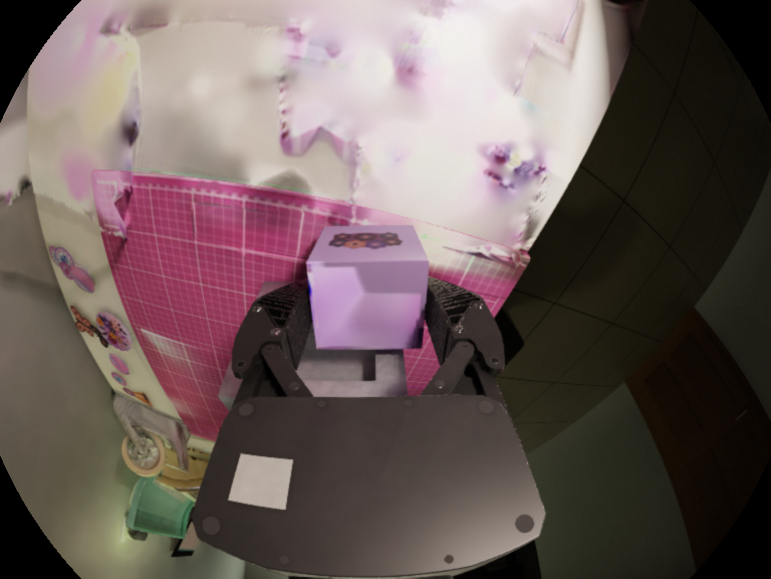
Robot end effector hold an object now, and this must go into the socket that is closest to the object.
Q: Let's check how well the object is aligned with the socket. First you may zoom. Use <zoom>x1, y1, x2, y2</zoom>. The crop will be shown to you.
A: <zoom>190, 220, 500, 530</zoom>
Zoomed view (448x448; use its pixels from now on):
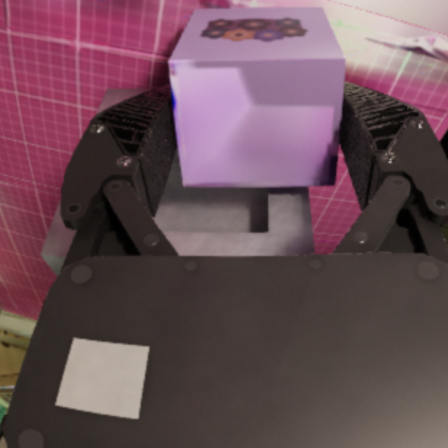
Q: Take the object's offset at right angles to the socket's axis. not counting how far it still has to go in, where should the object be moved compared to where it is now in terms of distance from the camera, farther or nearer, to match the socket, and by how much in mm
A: nearer, 7.2 mm
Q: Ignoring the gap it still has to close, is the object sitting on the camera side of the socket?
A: No
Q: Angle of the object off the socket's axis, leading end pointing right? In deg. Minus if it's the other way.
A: -1
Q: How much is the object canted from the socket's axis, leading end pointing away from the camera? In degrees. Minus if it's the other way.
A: -9
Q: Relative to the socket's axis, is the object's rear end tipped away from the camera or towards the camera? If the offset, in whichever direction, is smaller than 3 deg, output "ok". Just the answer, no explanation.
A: away
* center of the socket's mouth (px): (194, 174)
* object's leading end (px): (259, 145)
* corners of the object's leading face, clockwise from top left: (200, 113), (318, 111), (335, 186), (182, 189)
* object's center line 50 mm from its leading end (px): (256, 52)
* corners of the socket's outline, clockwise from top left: (139, 127), (266, 126), (268, 232), (110, 228)
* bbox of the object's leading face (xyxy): [182, 111, 335, 189]
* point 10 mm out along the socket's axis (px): (192, 160)
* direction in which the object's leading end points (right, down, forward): [-0.01, 0.87, 0.49]
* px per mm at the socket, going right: 2.0
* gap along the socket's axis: 7.8 mm
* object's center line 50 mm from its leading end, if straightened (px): (256, 60)
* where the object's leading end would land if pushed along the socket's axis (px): (259, 156)
